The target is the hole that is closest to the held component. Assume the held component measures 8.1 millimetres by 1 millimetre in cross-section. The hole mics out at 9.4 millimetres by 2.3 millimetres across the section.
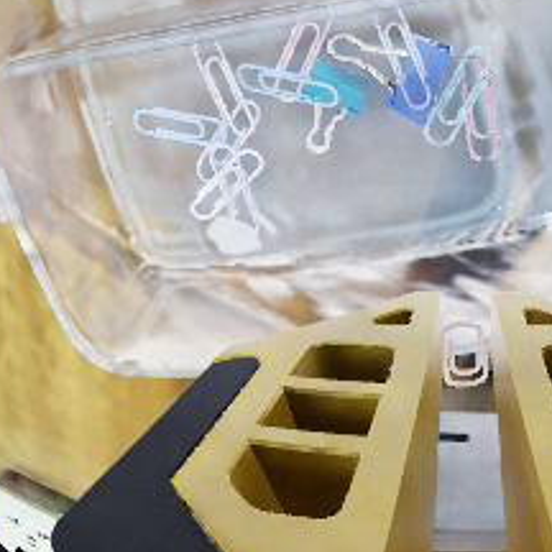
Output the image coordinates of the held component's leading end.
[466, 385]

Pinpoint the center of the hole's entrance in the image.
[450, 437]

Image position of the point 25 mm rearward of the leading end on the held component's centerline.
[464, 332]

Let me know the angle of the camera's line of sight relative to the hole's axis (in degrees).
19°

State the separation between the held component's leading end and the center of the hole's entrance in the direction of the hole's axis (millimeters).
32.7 mm

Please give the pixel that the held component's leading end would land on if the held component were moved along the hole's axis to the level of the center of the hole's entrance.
[450, 437]

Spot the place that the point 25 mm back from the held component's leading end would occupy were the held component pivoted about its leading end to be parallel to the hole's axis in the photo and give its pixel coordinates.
[484, 323]

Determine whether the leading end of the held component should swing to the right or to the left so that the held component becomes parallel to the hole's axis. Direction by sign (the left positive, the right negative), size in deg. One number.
6

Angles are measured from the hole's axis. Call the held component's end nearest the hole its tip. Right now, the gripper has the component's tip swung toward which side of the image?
Right

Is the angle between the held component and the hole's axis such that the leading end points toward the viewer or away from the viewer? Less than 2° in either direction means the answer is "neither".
Away

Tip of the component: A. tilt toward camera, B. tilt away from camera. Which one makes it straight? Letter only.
A

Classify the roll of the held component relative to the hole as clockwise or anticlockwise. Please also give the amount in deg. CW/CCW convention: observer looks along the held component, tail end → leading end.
Anticlockwise, 6°
